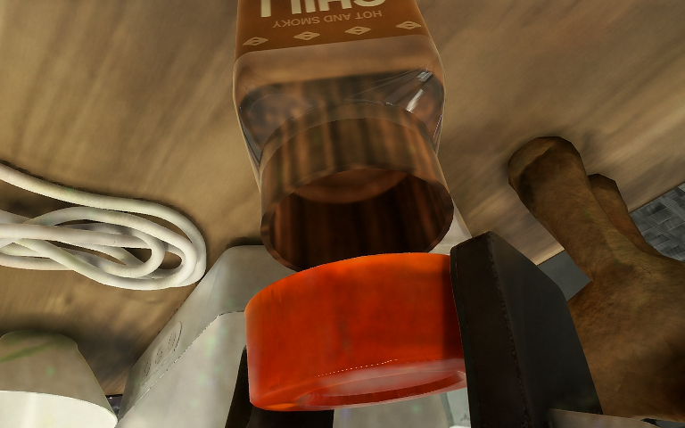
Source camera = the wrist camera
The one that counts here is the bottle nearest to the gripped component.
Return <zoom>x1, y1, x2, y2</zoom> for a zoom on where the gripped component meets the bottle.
<zoom>210, 50, 560, 400</zoom>
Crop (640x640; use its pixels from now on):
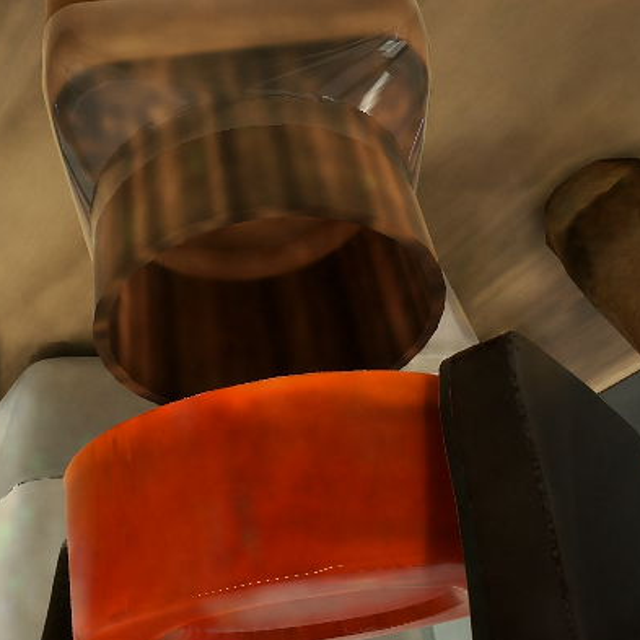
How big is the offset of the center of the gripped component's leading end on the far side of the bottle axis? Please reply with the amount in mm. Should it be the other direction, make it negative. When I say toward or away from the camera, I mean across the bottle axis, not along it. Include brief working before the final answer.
Leading end at (289,463), bottle at (270,329)
Gap along the axis ≈ 13.2 mm
Pushed straight on, it lands at (272,355)
Its miss has a component of 26.7 px to the far side
Scale that way ≈ 5.26 px/mm
Offset = 26.7 / 5.26 = 5.1 mm
So: +5.1
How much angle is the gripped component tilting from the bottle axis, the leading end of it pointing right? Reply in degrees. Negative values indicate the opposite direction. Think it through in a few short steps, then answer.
Leading end at (289,463)
10 mm back along its center line: (305,564)
If it were straight, that would be at (304,559)
The difference has a component of 0.1 px left
At about 10.59 px/mm, that's 0.1 / 10.59 = 0.0 mm
Its rear end leans asin(0.0 / 10) = 0° that way
So: 0
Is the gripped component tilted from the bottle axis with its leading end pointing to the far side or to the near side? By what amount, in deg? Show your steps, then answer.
Leading end at (289,463)
10 mm back along its center line: (305,564)
If it were straight, that would be at (304,559)
The difference has a component of 5.8 px to the far side
At about 3.8 px/mm, that's 5.8 / 3.8 = 1.5 mm
Its rear end leans asin(1.5 / 10) = 9° that way, so its leading end points to the near side
So: 9° to the near side
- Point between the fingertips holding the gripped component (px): (314,463)
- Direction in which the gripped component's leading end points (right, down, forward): [-0.12, -0.86, 0.49]
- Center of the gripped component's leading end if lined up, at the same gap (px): (288,439)
